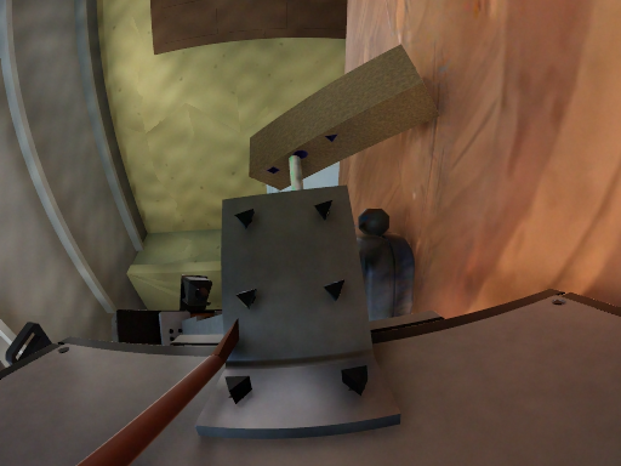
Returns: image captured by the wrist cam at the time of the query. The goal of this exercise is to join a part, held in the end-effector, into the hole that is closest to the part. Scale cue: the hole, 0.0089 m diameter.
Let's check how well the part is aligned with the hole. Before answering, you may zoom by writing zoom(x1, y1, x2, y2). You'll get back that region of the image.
zoom(220, 90, 350, 220)
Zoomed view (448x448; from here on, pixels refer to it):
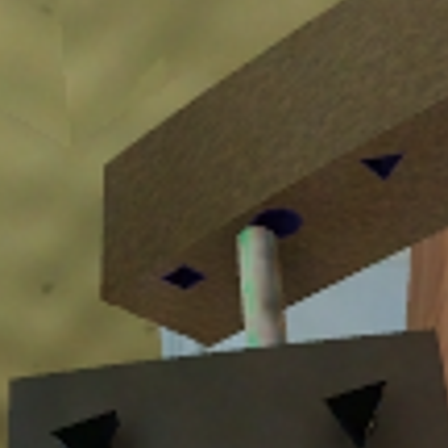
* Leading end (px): (256, 237)
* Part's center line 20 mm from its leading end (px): (264, 322)
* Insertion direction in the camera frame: [-0.09, -0.94, 0.33]
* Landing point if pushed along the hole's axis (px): (255, 230)
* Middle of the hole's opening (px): (276, 224)
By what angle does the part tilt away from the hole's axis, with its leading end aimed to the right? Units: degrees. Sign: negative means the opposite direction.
0
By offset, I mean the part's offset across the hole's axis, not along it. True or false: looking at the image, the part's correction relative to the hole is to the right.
True
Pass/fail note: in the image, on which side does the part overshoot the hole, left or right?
Left
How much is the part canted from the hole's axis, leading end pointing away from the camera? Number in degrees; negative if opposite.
+2
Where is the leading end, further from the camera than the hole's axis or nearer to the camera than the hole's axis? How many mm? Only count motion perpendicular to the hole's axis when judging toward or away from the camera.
Further, 1.6 mm
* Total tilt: 2 degrees
